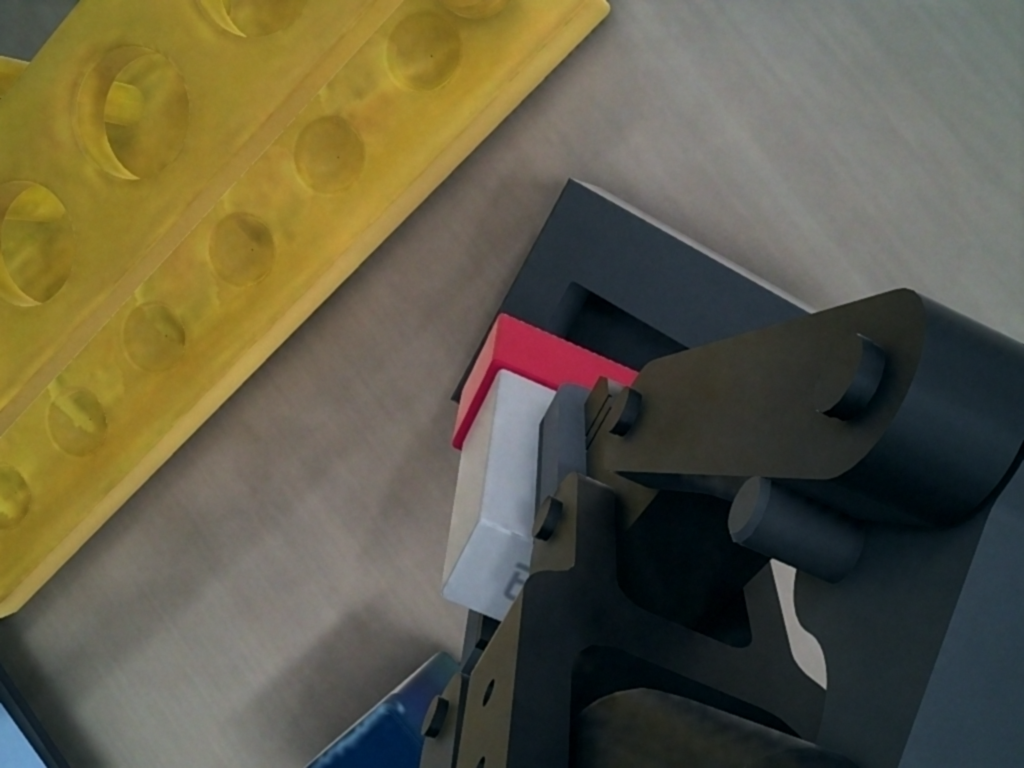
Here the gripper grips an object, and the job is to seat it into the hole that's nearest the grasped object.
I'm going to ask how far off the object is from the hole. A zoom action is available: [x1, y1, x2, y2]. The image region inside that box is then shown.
[370, 210, 830, 670]
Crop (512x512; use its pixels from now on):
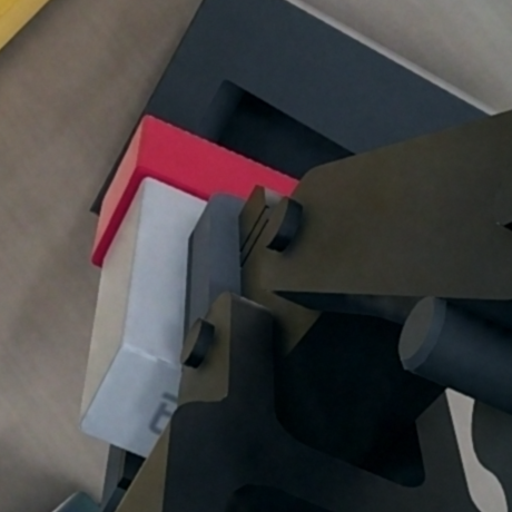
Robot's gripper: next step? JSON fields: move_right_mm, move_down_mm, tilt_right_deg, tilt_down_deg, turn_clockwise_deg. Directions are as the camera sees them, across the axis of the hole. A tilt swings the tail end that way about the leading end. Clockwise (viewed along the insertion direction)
{"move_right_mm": 5.3, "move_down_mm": -1.8, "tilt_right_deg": -13, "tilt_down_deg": -18, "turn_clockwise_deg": 2}
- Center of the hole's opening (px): [292, 179]
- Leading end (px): [230, 204]
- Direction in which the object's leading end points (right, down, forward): [0.04, -0.41, 0.91]
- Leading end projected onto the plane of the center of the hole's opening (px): [263, 188]
